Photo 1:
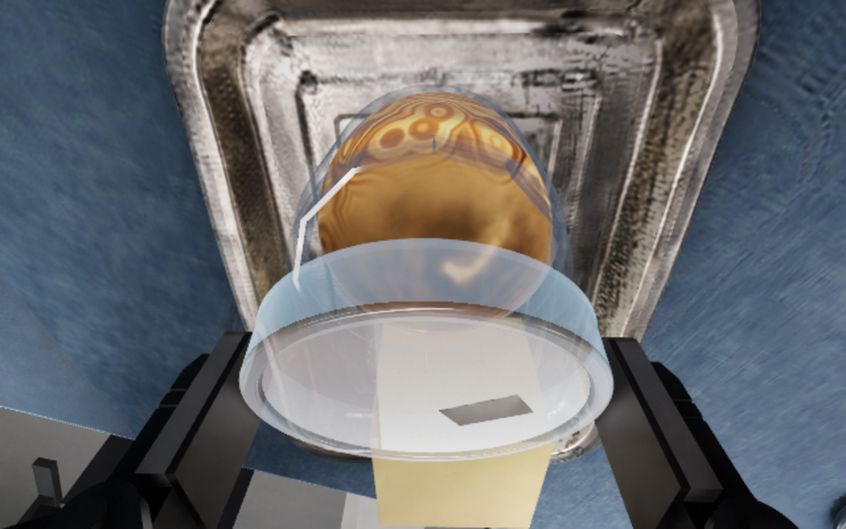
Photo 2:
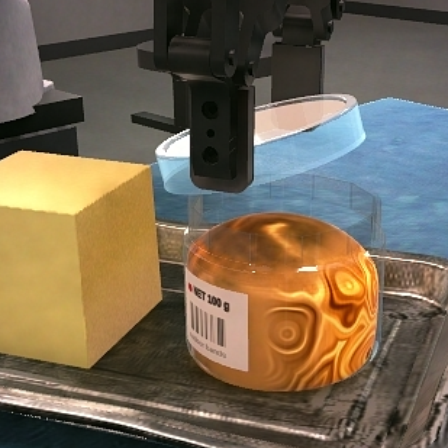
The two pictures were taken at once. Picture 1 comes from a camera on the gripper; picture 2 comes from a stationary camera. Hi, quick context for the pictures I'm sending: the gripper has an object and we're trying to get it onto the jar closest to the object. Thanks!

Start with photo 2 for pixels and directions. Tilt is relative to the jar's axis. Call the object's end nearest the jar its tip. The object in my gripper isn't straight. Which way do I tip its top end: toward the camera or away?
Toward the camera.
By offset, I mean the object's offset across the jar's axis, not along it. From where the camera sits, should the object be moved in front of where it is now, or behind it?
in front
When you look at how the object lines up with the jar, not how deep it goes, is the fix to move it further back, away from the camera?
No
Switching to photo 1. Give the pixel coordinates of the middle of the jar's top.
(428, 284)
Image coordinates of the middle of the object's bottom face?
(425, 353)
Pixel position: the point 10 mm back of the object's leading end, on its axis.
(425, 390)
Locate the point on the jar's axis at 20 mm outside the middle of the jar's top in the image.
(427, 334)
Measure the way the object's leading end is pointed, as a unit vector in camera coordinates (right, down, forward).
[0.01, -0.75, 0.66]
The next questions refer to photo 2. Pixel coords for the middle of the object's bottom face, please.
(264, 158)
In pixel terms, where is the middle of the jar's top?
(285, 201)
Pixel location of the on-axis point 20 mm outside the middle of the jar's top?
(285, 154)
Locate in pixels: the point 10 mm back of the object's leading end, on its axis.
(257, 135)
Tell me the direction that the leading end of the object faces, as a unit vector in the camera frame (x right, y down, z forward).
[0.25, 0.93, 0.28]
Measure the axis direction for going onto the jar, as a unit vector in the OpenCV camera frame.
[0.00, 0.93, 0.37]
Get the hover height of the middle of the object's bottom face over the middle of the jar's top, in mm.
17.2
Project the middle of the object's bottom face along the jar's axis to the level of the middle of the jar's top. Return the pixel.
(264, 199)
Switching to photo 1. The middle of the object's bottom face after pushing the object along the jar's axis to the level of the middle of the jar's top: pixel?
(427, 309)
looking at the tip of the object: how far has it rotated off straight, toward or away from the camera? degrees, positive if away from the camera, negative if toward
-15°
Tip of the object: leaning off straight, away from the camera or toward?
Toward
